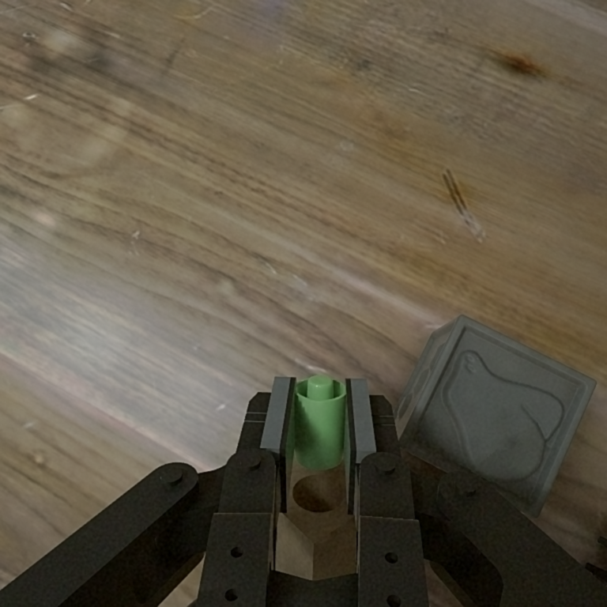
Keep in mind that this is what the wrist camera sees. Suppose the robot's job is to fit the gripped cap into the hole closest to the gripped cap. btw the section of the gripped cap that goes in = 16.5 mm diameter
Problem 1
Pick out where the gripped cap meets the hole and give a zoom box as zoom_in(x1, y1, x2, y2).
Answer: zoom_in(220, 280, 450, 510)
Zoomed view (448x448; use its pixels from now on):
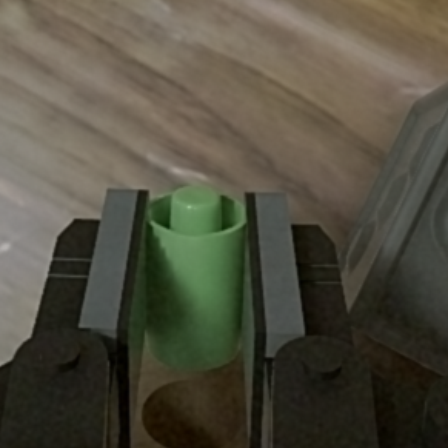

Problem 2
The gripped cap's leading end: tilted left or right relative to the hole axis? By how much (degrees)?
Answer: right, 1°

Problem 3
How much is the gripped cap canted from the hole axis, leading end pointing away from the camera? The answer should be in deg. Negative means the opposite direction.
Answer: -7

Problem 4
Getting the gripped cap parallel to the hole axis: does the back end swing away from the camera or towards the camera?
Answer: towards

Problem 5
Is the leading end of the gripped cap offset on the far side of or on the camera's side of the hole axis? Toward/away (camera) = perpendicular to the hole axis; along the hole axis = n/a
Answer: camera's side

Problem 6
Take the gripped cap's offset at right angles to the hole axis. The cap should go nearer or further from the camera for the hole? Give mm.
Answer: Further, 2 mm.

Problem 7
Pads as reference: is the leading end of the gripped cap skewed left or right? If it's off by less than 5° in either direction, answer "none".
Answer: none
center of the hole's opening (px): [191, 415]
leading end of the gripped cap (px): [193, 343]
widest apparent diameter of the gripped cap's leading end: 95 px
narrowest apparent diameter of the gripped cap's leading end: 53 px
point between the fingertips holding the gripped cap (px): [195, 262]
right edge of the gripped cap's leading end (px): [240, 345]
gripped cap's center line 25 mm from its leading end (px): [196, 206]
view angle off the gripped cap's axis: 57°
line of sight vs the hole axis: 47°
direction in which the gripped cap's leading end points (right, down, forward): [-0.01, 0.96, 0.29]
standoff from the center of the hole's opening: 17 mm
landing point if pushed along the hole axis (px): [190, 421]
